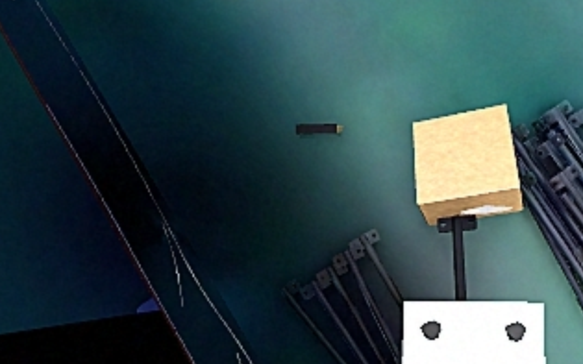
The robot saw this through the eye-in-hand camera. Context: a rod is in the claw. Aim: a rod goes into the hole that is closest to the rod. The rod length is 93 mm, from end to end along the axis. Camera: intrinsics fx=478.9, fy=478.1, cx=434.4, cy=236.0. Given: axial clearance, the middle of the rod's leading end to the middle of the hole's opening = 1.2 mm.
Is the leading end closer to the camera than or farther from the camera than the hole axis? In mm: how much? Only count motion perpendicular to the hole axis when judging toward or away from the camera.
Farther, 1 mm
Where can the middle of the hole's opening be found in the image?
(486, 209)
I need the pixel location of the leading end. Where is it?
(456, 216)
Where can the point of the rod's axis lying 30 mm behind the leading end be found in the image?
(459, 275)
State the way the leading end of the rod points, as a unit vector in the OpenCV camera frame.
[-0.02, -0.88, 0.48]
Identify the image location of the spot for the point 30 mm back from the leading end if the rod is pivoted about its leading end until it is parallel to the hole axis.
(462, 276)
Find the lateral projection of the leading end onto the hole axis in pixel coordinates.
(486, 211)
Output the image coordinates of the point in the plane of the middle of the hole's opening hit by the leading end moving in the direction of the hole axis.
(456, 214)
